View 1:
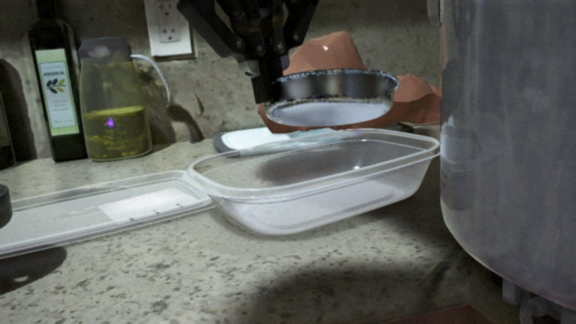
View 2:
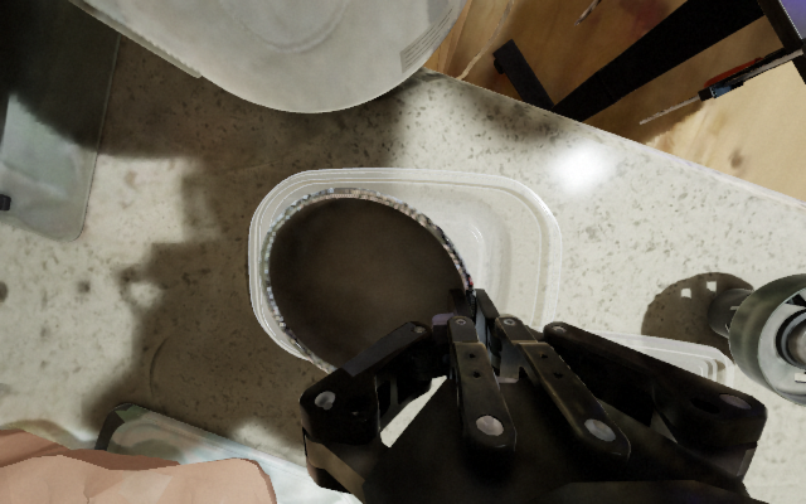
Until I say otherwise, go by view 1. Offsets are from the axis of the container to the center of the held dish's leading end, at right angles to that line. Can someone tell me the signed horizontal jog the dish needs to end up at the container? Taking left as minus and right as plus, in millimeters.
-13.6 mm
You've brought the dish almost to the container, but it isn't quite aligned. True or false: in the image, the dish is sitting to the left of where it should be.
False
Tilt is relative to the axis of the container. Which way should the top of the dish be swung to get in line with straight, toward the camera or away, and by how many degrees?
Toward the camera, 19°
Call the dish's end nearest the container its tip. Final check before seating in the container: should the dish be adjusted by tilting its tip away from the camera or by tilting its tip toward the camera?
It should be adjusted by tilting its tip 19° away from the camera.
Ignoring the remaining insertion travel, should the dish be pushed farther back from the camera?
No.
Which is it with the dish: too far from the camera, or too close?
Too far from the camera, 7.1 mm.
